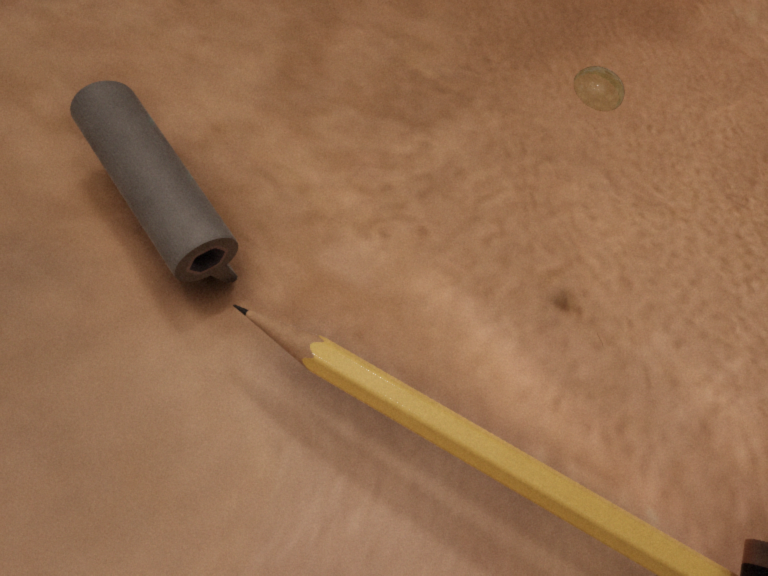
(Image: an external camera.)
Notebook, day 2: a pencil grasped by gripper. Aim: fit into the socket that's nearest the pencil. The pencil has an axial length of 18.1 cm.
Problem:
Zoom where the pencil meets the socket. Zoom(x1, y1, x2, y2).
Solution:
zoom(80, 160, 410, 490)
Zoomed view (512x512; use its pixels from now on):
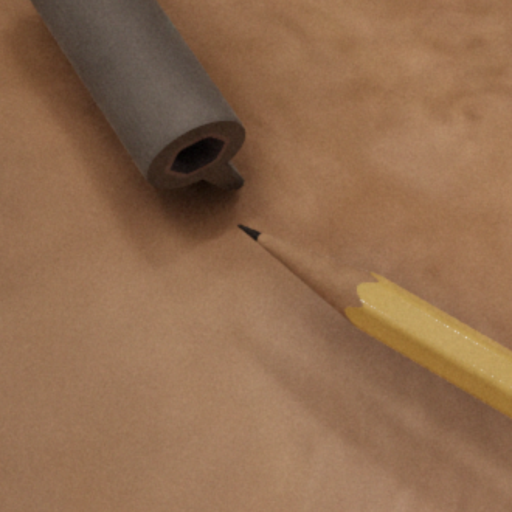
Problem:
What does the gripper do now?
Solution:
Swing the pencil's rear end 24 deg to the left, pivoting on its leading end. Move the pencil 0.7 mm to the right and 4.4 mm further from the camera. Then push it straight in.
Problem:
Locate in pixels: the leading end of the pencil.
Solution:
(237, 224)
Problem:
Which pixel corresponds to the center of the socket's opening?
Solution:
(198, 155)
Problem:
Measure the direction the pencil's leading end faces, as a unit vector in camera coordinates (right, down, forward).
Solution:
[-0.87, -0.48, 0.11]
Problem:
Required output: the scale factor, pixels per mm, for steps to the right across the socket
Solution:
7.2
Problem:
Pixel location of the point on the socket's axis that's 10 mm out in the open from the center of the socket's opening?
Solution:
(234, 209)
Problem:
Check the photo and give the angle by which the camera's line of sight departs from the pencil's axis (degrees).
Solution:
69
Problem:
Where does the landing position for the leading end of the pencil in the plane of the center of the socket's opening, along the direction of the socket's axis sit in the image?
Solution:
(185, 146)
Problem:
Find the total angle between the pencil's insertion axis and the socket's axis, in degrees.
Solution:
24
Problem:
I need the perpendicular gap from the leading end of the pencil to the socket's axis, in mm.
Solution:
4.5
